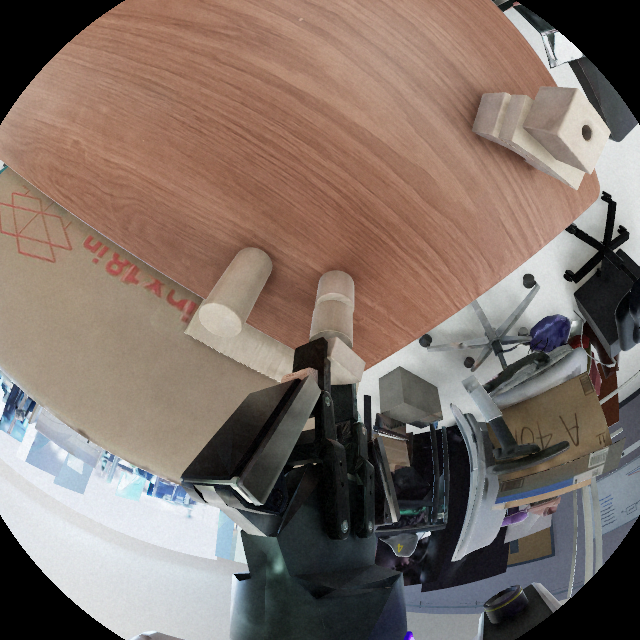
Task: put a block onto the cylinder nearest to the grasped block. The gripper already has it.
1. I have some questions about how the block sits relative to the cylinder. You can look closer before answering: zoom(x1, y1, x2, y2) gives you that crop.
zoom(290, 300, 390, 400)
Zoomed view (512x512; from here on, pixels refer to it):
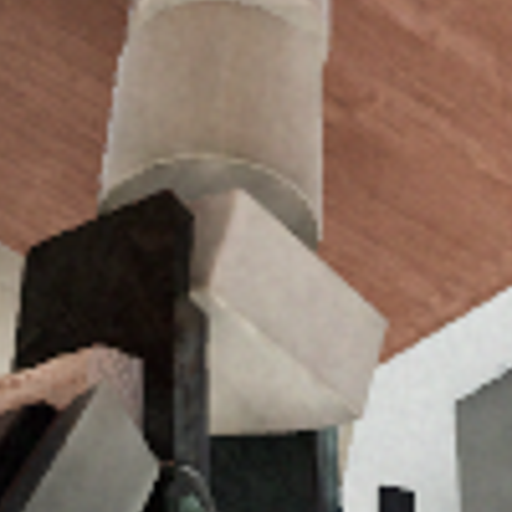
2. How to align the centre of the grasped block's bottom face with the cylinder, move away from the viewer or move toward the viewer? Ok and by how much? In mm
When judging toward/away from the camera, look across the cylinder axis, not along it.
toward, 1 mm
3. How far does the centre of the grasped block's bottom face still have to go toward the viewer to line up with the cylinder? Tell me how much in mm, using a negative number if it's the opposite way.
1
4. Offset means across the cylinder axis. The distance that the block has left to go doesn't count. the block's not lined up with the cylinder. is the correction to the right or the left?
to the left
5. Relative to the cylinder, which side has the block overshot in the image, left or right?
Right
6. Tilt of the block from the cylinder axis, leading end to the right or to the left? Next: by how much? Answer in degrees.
right, 12 degrees
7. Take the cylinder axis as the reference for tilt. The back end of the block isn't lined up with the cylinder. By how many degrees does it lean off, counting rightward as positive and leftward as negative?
-12°
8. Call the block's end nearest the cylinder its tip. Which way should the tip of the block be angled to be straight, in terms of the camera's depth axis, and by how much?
Away from the camera, 7°
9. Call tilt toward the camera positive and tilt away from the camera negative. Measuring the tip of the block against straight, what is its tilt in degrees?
+7°
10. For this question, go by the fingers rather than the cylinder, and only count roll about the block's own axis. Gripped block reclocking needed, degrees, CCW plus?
-10°
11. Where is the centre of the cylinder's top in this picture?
(207, 236)
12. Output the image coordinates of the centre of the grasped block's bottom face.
(230, 278)
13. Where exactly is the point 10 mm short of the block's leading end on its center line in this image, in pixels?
(209, 346)
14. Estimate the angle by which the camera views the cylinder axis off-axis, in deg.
50 degrees
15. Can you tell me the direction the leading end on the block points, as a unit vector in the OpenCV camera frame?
[0.29, -0.75, 0.60]
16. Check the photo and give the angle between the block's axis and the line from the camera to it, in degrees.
60 degrees
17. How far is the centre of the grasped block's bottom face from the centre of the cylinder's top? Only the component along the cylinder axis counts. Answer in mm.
6 mm
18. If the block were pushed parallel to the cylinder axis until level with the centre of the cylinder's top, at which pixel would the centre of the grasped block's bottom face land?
(232, 240)
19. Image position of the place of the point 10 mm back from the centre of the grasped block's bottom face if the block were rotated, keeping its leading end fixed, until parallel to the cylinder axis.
(226, 343)
